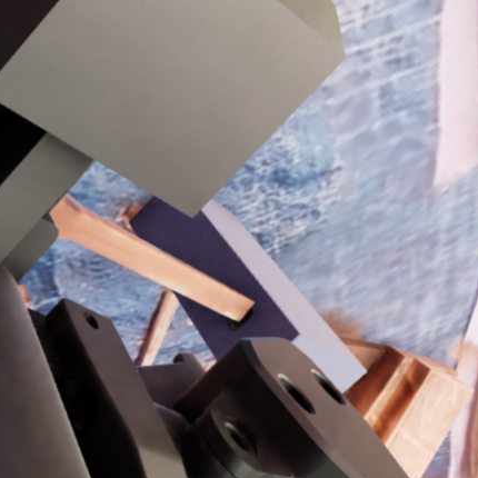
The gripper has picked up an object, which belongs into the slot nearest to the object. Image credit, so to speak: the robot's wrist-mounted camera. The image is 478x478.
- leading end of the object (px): [246, 311]
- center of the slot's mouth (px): [239, 316]
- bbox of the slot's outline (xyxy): [227, 303, 251, 329]
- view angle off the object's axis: 33.0 deg
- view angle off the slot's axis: 32.7 deg
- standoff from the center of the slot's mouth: 6.9 mm
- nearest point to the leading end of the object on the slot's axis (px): [230, 311]
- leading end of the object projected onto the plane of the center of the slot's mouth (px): [255, 316]
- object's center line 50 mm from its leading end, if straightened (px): [170, 269]

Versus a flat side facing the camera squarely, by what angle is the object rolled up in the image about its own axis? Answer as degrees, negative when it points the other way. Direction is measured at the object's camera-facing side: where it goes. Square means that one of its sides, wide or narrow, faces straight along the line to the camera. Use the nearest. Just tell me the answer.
-20.5

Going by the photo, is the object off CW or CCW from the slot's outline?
It's off 6.2° CCW.

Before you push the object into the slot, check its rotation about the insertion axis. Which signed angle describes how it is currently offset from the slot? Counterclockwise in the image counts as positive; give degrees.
+6.2°

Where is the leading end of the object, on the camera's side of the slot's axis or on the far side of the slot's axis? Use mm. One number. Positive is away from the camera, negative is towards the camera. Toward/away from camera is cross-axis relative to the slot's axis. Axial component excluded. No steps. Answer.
-6.2

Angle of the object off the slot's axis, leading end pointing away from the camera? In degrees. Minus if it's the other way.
-0.6
